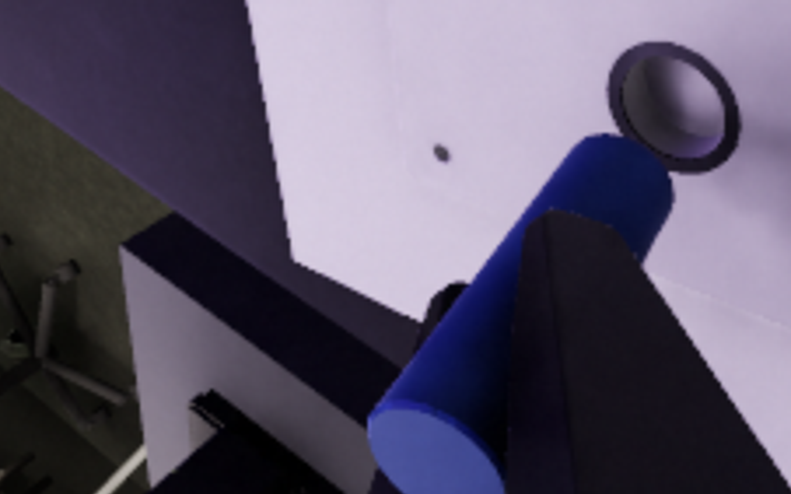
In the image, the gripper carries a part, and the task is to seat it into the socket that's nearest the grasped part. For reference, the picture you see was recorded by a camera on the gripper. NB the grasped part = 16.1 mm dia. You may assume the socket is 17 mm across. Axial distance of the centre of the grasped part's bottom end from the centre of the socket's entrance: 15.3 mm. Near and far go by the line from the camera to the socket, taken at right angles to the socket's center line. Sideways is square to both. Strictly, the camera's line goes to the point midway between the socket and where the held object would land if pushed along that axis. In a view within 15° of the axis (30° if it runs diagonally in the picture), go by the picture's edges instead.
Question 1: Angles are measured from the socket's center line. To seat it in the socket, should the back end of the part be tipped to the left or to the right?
left
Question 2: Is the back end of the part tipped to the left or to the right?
right
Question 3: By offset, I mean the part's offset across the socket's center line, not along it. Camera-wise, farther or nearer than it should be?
Farther
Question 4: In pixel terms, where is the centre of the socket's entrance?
(671, 109)
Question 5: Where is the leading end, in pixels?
(619, 181)
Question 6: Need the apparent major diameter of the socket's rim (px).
117 px
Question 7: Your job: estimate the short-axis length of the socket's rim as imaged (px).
90 px
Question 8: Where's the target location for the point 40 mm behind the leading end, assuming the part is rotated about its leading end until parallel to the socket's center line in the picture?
(435, 370)
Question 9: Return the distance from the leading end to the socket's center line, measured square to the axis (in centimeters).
0.37 cm
